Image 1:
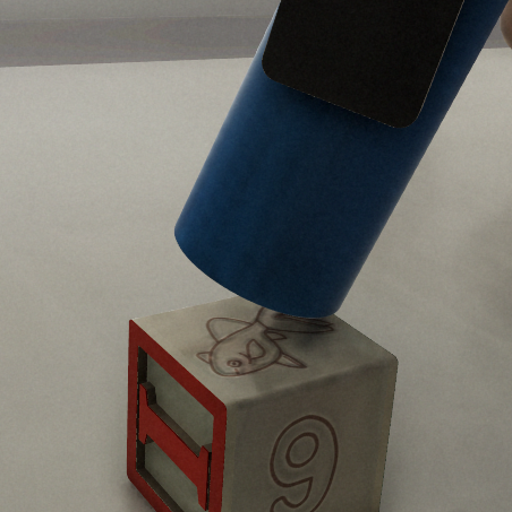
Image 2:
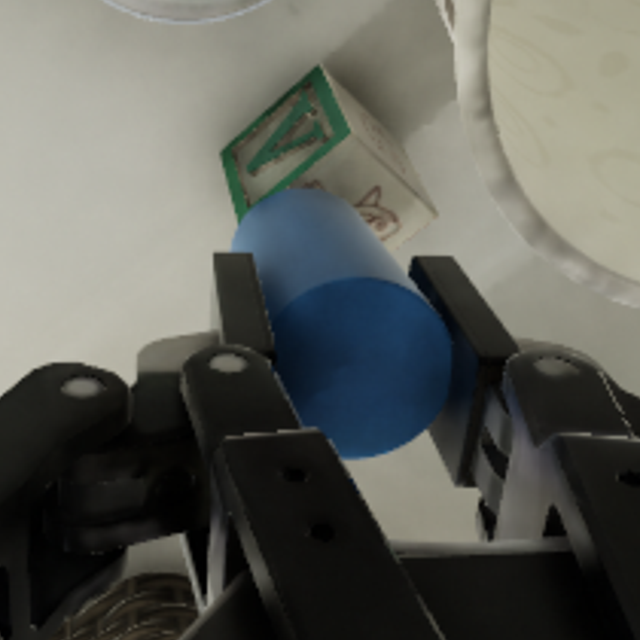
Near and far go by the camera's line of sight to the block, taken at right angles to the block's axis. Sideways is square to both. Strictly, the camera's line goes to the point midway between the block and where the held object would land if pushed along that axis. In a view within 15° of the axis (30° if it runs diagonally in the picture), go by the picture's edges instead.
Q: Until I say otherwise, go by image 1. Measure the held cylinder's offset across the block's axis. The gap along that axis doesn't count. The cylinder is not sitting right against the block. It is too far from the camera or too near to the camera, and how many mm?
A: Too far from the camera, by 9.8 mm.
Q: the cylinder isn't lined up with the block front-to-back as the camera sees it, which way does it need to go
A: forward, toward the camera
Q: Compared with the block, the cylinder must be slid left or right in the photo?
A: Right
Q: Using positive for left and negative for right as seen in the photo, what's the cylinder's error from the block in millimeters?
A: +1.3 mm
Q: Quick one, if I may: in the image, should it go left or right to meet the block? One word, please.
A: right
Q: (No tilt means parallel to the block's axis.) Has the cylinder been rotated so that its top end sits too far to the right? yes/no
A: yes
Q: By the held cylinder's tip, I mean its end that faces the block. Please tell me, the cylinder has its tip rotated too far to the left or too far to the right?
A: Too far to the left.
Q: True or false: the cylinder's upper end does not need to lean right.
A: true
